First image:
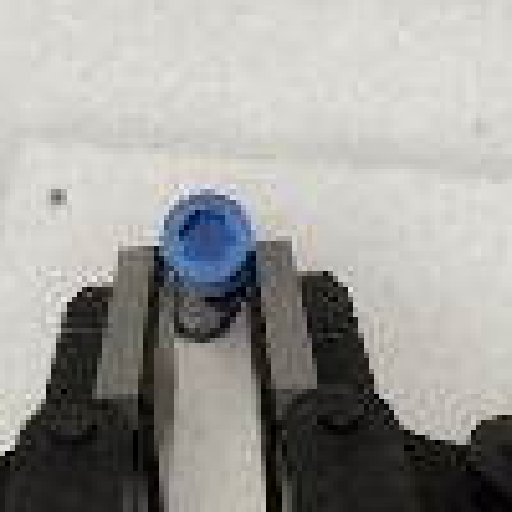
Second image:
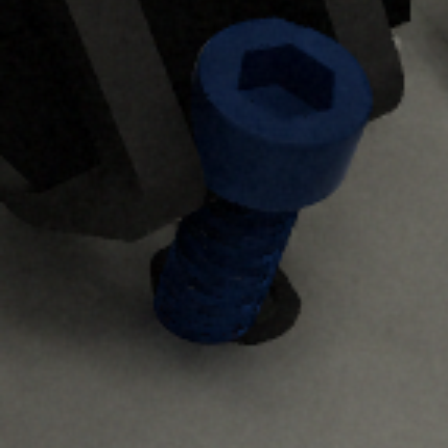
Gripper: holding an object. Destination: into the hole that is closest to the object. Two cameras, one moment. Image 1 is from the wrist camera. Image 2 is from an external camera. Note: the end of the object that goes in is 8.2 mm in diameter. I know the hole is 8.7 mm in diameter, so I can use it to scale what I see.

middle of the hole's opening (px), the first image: (201, 300)
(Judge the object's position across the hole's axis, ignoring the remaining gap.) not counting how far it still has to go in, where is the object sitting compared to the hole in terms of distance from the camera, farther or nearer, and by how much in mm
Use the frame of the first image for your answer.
nearer, 3 mm
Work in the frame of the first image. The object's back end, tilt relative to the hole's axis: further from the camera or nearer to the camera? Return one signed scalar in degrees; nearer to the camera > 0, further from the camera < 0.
8
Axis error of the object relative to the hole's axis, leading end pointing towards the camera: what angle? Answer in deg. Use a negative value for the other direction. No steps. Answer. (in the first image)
-8
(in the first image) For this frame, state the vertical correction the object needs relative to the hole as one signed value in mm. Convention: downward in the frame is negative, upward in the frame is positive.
-4 mm
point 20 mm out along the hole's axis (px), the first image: (158, 281)
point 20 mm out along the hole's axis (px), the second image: (311, 113)
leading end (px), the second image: (205, 306)
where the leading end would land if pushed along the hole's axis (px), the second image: (200, 316)
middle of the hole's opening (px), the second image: (225, 289)
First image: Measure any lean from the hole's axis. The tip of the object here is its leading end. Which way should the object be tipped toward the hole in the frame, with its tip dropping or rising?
rising
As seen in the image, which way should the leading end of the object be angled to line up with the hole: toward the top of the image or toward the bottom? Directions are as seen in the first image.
top
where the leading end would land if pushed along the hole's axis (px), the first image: (226, 286)
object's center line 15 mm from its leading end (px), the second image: (248, 193)
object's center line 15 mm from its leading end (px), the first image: (213, 261)
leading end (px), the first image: (224, 285)
